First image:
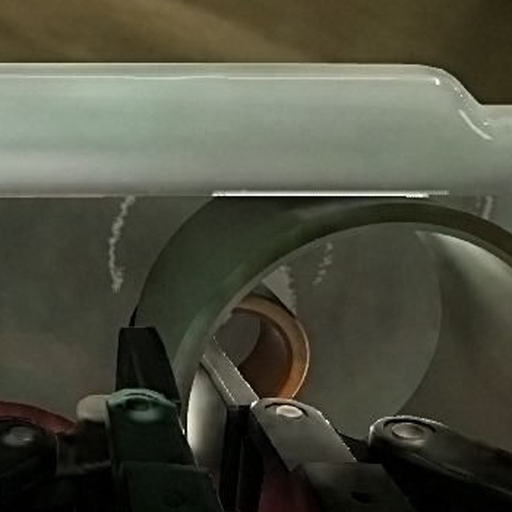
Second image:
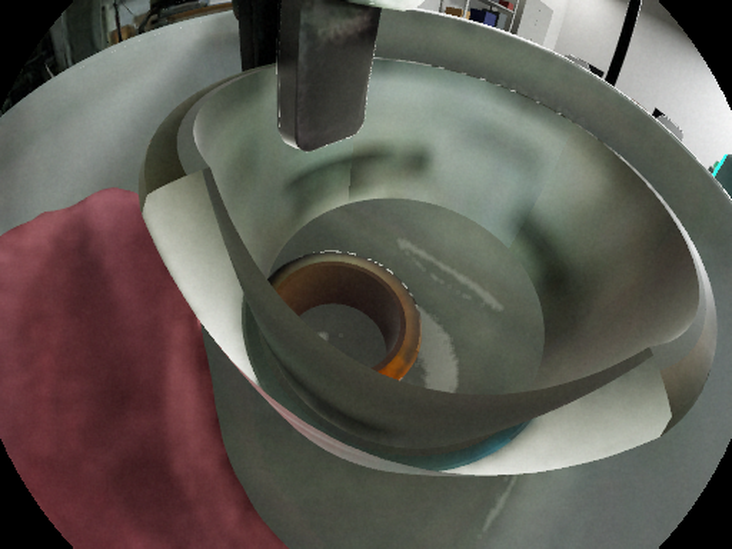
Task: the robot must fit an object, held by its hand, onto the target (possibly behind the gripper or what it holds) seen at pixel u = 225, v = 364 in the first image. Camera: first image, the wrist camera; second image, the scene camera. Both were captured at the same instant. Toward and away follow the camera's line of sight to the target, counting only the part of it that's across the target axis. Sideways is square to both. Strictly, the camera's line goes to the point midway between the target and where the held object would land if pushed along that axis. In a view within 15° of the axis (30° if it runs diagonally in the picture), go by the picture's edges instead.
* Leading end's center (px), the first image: (295, 332)
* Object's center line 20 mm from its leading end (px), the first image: (324, 363)
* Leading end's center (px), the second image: (419, 287)
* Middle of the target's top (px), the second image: (338, 313)
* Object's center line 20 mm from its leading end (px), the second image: (443, 227)
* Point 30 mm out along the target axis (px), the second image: (341, 235)
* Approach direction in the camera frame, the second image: [-0.10, 0.58, 0.81]
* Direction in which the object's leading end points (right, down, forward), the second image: [-0.10, 0.63, 0.77]
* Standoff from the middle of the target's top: 10.2 mm
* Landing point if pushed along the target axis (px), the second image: (409, 307)
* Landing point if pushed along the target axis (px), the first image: (281, 317)
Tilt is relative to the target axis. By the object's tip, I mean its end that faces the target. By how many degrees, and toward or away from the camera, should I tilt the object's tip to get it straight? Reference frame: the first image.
3 degrees, toward the camera.
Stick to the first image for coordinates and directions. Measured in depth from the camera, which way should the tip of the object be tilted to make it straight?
Toward the camera
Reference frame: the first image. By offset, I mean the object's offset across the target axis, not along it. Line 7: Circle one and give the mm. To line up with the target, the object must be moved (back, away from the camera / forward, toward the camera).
Back, away from the camera, 2.5 mm
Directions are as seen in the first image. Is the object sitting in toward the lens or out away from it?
in
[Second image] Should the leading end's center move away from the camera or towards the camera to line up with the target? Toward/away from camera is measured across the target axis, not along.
Towards
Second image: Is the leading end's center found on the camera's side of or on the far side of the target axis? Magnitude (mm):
7.7 mm to the far side
